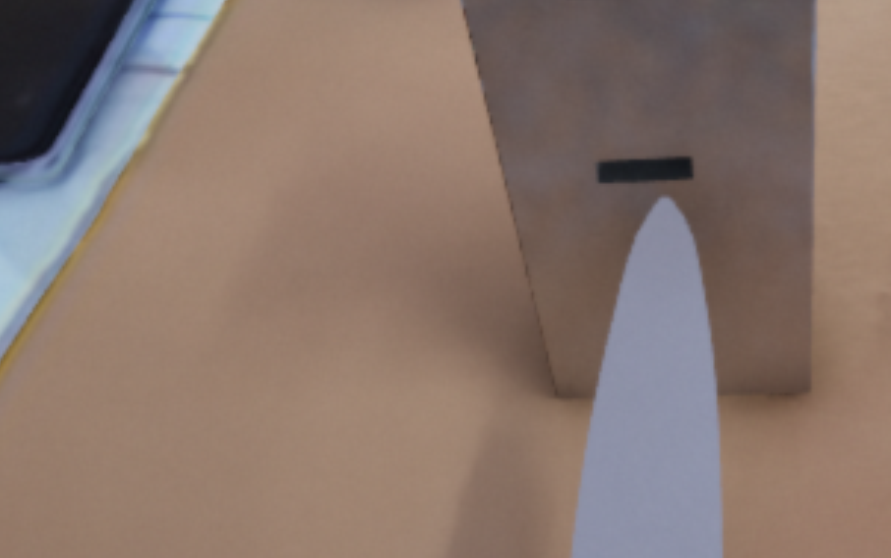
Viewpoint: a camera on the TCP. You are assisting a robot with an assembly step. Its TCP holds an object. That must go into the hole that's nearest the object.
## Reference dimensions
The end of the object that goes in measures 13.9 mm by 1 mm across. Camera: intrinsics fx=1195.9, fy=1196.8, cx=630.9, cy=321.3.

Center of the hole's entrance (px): (644, 170)
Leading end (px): (665, 197)
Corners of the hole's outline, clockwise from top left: (594, 161), (691, 156), (693, 179), (598, 183)
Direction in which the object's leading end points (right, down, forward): [0.05, -0.79, 0.62]
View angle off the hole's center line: 41.3 degrees
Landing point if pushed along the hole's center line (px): (667, 148)
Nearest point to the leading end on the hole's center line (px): (641, 219)

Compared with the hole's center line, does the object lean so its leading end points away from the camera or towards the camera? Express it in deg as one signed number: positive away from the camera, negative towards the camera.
-3.4

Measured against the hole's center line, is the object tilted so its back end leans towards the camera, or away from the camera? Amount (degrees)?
Away, 3.4 degrees

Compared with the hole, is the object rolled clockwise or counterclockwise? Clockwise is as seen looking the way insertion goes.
Clockwise

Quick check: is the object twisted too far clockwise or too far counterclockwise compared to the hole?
clockwise

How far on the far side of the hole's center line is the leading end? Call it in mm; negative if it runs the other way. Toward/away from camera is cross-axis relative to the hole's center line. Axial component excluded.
-5.7
